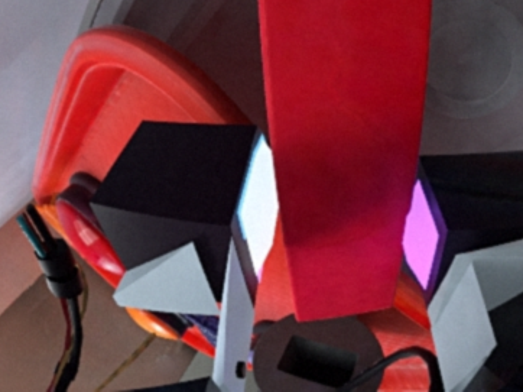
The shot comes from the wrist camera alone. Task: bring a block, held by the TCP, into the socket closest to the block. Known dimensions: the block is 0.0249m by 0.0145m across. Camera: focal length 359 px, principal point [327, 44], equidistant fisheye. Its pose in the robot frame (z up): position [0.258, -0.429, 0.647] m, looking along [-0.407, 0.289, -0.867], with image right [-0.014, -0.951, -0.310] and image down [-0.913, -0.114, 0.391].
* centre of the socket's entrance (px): [317, 362]
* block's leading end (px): [340, 295]
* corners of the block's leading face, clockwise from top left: [291, 280], [379, 267], [394, 308], [296, 323]
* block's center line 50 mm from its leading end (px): [341, 144]
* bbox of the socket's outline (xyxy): [275, 334, 359, 391]
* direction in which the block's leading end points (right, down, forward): [0.02, 0.95, 0.30]
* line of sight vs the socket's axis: 15°
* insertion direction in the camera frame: [0.01, 0.91, 0.41]
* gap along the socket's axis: 57 mm
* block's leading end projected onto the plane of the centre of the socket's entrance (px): [338, 353]
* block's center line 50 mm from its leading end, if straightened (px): [344, 163]

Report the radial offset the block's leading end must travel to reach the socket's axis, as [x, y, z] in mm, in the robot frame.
[0.0, 6.1, 6.4]

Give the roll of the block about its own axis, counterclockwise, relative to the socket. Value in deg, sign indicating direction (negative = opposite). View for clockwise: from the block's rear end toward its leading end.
28

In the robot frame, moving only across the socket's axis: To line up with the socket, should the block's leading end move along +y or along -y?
+y

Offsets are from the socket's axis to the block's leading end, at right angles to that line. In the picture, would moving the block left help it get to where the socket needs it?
Yes

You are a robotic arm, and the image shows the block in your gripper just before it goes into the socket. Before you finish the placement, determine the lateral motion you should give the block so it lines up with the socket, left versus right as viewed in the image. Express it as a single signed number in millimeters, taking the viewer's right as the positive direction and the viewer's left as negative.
-8 mm

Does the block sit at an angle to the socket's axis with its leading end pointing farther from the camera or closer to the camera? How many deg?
closer, 6°

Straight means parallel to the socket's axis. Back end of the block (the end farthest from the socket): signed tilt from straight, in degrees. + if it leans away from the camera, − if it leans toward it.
6°

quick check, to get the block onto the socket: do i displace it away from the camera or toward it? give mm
toward the camera, 4 mm

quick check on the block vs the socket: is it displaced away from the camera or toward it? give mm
away from the camera, 4 mm

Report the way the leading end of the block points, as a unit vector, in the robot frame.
[-0.99, -0.04, 0.10]

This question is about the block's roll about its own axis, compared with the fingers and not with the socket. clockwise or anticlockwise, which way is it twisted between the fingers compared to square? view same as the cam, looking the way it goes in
anticlockwise

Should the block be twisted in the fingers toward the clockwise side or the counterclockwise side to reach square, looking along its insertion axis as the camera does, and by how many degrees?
the clockwise side, 9 degrees
